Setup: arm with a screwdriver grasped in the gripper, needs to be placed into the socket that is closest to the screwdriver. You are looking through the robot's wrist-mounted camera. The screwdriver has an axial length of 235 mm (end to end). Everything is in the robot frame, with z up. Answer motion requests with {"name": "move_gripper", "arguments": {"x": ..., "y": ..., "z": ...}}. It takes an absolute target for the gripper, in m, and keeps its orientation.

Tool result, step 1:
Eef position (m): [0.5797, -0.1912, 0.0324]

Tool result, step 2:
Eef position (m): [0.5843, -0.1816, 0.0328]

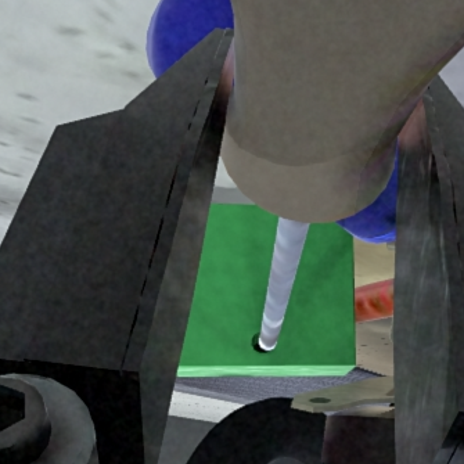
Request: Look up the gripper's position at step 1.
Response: [0.5797, -0.1912, 0.0324]
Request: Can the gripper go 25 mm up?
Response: {"name": "move_gripper", "arguments": {"x": 0.5843, "y": -0.1816, "z": 0.0578}}
